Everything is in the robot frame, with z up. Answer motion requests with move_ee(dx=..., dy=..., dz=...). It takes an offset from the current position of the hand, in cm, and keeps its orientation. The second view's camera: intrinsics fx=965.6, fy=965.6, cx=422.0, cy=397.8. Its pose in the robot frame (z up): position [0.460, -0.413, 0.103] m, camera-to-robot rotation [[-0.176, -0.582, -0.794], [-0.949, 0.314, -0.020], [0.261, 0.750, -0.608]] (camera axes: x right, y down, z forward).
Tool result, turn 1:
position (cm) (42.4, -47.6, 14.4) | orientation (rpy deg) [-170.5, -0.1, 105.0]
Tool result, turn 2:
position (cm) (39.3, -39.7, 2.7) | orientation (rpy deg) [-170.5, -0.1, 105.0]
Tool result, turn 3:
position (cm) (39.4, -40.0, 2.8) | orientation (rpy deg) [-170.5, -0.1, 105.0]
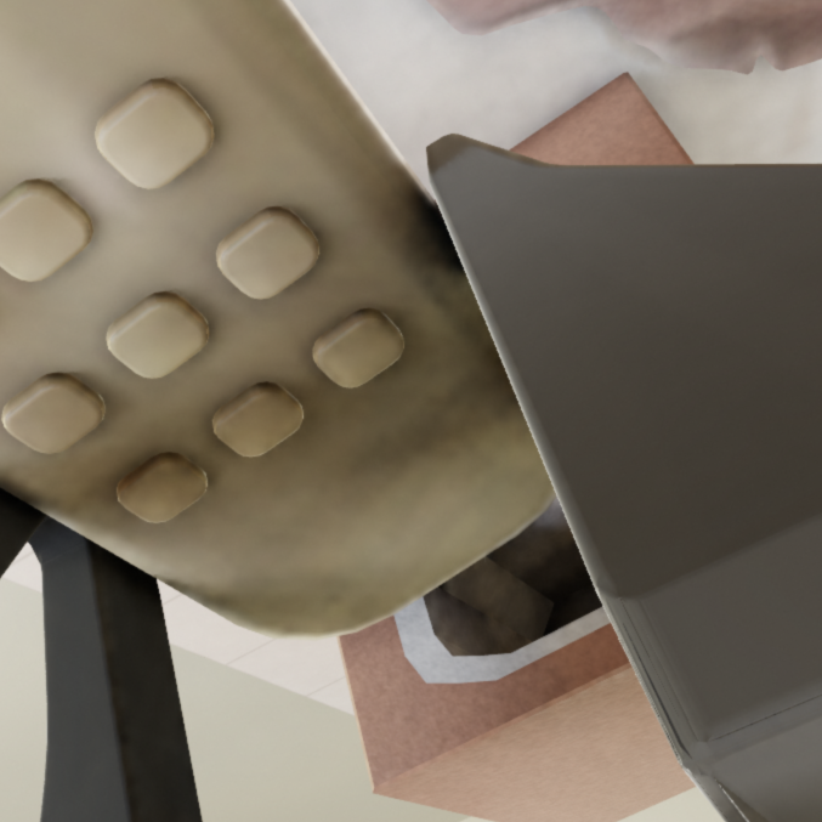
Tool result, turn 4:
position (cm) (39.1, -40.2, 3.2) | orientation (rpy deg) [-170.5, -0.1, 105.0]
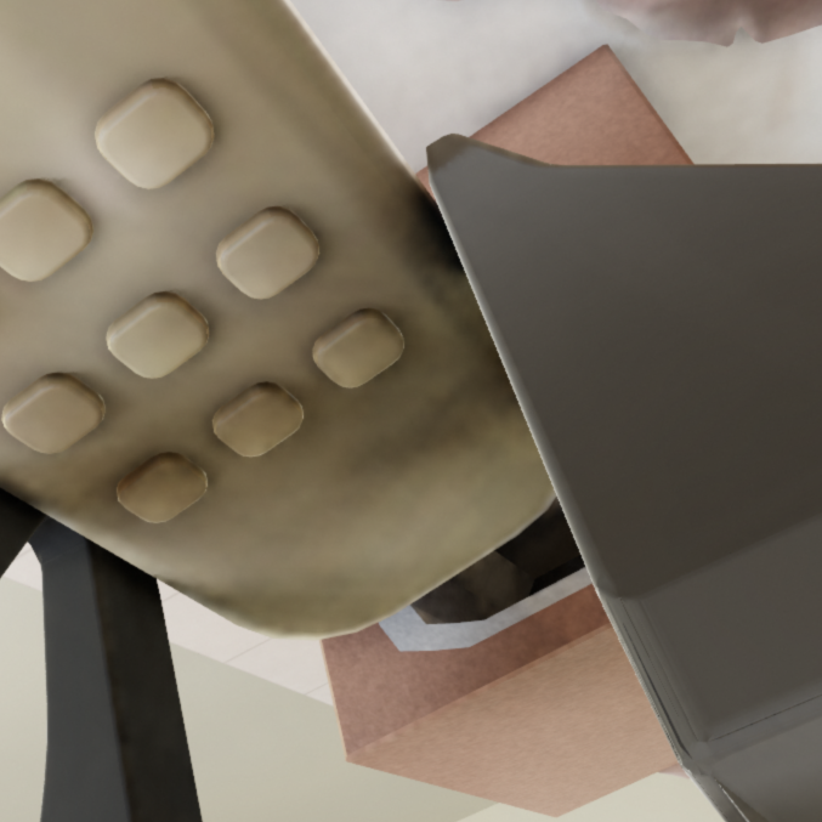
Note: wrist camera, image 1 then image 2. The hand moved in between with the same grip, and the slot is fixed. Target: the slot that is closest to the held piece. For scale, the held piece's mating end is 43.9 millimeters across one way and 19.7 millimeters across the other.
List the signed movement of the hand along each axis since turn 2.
(-0.2, -0.5, 0.5)
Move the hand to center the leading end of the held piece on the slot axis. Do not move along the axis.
move_ee(dx=0.4, dy=-1.1, dz=-0.3)
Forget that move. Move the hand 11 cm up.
move_ee(dx=0.0, dy=0.0, dz=11.0)
